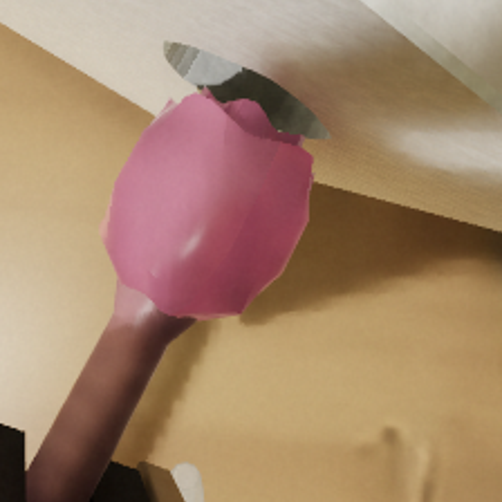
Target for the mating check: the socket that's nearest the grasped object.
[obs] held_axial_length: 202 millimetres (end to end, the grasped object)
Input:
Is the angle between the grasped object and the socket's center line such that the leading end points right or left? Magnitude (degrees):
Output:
left, 0.4°
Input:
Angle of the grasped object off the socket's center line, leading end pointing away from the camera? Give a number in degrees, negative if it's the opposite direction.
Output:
-0.6
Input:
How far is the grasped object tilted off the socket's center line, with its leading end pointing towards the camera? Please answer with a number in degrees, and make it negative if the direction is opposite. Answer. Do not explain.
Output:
+0.6
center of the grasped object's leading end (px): [253, 114]
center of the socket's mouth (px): [241, 94]
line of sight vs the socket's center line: 76.8°
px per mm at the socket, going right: 8.9
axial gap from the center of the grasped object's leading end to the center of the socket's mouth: 1.4 mm
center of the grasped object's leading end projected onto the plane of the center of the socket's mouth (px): [259, 104]
